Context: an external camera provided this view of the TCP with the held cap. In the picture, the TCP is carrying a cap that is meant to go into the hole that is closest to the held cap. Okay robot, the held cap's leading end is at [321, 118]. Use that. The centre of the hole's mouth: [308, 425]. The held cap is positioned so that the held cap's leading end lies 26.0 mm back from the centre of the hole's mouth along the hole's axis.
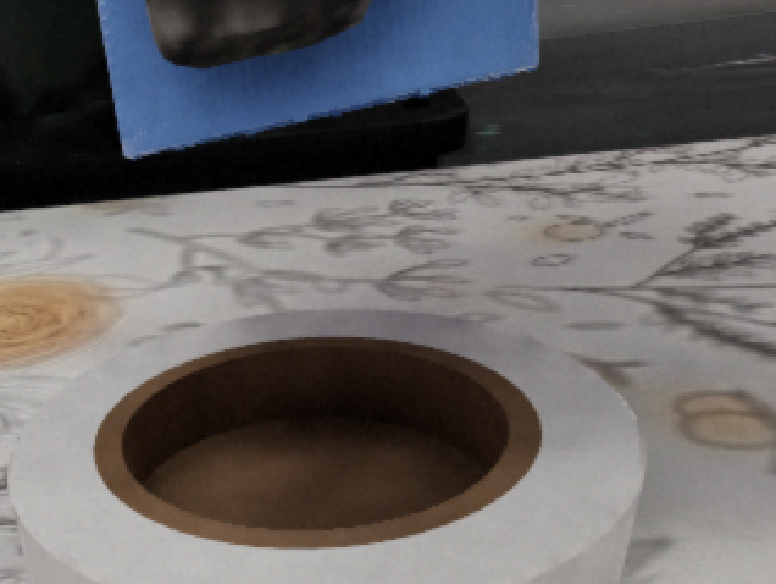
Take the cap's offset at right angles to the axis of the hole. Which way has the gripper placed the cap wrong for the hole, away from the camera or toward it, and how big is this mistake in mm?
Away from the camera, 3 mm.
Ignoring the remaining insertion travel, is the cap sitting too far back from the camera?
Yes.
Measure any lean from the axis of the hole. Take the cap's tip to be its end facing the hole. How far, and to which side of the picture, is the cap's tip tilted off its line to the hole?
7° to the right
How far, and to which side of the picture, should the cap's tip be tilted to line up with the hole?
7° to the left
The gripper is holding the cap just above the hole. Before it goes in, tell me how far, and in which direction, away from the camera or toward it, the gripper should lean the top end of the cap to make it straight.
13 degrees, toward the camera
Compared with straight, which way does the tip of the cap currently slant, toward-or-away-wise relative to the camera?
Toward the camera
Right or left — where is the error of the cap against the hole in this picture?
Right
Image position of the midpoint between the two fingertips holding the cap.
[383, 65]
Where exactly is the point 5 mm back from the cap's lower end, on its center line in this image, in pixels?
[314, 48]
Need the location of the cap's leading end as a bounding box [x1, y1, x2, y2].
[124, 69, 537, 161]
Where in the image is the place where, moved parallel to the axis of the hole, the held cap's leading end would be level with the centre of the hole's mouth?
[321, 411]
